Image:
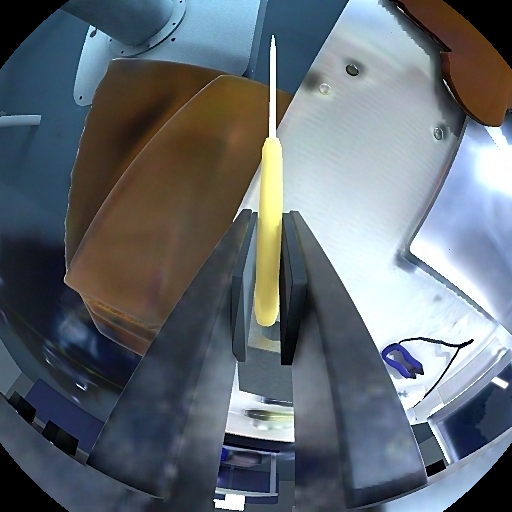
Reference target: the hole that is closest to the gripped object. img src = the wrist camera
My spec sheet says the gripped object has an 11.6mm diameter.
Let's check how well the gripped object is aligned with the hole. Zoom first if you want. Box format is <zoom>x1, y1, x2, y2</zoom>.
<zoom>200, 210, 340, 350</zoom>
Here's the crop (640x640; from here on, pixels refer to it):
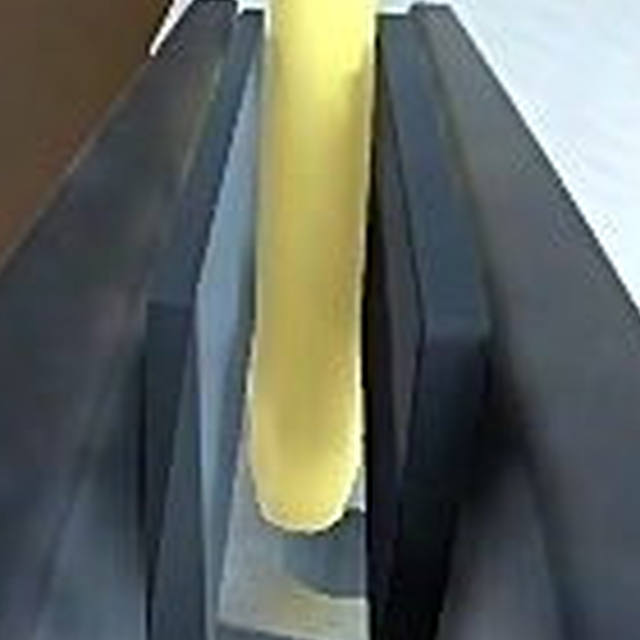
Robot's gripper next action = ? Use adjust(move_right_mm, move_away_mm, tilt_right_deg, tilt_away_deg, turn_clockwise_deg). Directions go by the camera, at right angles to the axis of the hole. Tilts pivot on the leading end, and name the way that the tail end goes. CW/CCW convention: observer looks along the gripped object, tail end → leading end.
adjust(5.1, -1.3, 1, -2, 0)
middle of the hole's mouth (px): (345, 551)
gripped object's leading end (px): (301, 518)
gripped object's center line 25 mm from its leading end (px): (310, 322)
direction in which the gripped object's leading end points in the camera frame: [-0.01, 0.92, 0.40]
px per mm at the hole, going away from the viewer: 6.2
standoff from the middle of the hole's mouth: 3 mm
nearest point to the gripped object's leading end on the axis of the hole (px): (347, 530)
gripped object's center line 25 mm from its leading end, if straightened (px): (313, 326)
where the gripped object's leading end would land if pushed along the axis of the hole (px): (300, 539)
